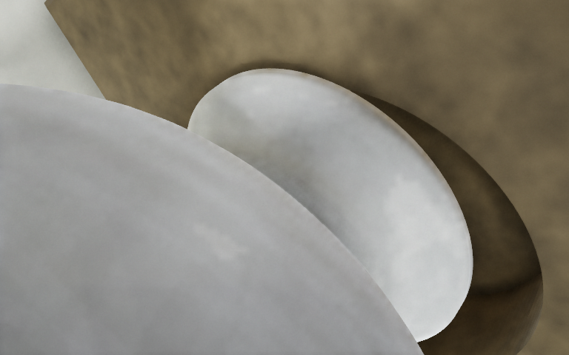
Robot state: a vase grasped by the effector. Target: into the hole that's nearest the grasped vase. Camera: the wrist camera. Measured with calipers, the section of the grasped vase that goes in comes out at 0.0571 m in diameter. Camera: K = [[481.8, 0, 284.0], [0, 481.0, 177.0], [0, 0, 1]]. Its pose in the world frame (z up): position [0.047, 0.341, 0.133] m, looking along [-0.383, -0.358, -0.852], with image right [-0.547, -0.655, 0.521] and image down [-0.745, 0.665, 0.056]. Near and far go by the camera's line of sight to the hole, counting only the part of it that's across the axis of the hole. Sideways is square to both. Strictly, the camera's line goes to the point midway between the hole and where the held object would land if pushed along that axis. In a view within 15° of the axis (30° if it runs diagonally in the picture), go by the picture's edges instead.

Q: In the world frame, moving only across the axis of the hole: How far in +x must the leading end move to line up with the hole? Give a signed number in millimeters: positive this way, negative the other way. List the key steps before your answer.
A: Move right ≈ 7.7 mm, along [-0.83, -0.02, 0.56]
Move away from the camera ≈ 12.0 mm, along [-0.54, 0.29, -0.79]
x: 7.7 × -0.83 + 12.0 × -0.54 = -12.9 mm
Answer: -12.9
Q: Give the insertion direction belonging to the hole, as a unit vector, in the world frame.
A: [-0.14, -0.96, -0.25]
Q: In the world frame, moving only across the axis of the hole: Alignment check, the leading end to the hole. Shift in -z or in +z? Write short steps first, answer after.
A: Move right ≈ 7.7 mm, along [-0.83, -0.02, 0.56]
Move away from the camera ≈ 12.0 mm, along [-0.54, 0.29, -0.79]
z: 7.7 × 0.56 + 12.0 × -0.79 = -5.2 mm
Answer: -z
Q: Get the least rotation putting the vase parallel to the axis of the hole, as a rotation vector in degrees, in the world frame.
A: [0, 0, 0]
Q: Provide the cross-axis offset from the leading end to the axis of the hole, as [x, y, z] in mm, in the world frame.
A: [-12.8, 3.3, -5.1]
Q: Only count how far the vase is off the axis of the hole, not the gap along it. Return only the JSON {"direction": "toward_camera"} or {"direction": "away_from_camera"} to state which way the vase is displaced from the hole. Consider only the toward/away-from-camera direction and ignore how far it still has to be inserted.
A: {"direction": "toward_camera"}
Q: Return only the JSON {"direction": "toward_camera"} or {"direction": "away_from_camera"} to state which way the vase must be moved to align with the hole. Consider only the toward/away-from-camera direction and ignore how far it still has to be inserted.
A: {"direction": "away_from_camera"}
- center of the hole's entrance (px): (353, 246)
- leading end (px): (313, 217)
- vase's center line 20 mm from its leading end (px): (224, 316)
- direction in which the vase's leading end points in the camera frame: [0.57, -0.55, 0.61]
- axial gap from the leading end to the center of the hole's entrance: 9.7 mm
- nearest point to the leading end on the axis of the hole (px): (324, 283)
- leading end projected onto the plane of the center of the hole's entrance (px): (346, 180)
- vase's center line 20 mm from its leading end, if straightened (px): (223, 316)
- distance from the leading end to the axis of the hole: 14.2 mm
